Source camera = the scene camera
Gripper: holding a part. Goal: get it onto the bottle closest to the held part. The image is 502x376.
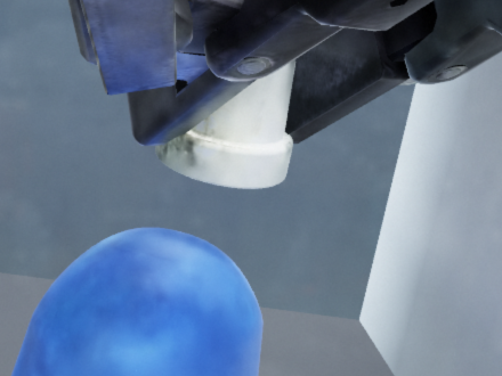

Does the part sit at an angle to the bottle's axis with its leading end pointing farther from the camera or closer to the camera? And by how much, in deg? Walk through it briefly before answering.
If it were straight, the part would be seen about 75° from end-on
It's seen about 71° from end-on
Its top leans 75 - 71 = 4° closer to the camera, so its leading end points farther from the camera
=> farther, 4°
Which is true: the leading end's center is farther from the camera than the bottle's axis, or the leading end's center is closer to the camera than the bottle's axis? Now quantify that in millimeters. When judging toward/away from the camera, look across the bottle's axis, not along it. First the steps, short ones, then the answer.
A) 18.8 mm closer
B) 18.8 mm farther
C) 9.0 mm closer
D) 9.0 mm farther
Leading end at (220, 162), bottle at (164, 238)
Gap along the axis ≈ 13.7 mm
Pushed straight on, it lands at (207, 230)
Its miss has a component of 15.7 px farther from the camera
Scale that way ≈ 1.74 px/mm
Offset = 15.7 / 1.74 = 9.0 mm
=> D
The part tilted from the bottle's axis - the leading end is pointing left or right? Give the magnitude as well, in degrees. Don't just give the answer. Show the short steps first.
Leading end at (220, 162)
10 mm back along its center line: (230, 113)
If it were straight, that would be at (230, 112)
The difference has a component of 0.4 px right
At about 5.31 px/mm, that's 0.4 / 5.31 = 0.1 mm
Its top leans asin(0.1 / 10) = 1° that way, so its leading end points left
=> left, 1°
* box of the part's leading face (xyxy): [155, 138, 285, 189]
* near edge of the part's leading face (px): (217, 186)
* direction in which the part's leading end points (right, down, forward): [-0.19, 0.95, 0.26]
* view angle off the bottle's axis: 71°
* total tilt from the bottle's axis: 5°
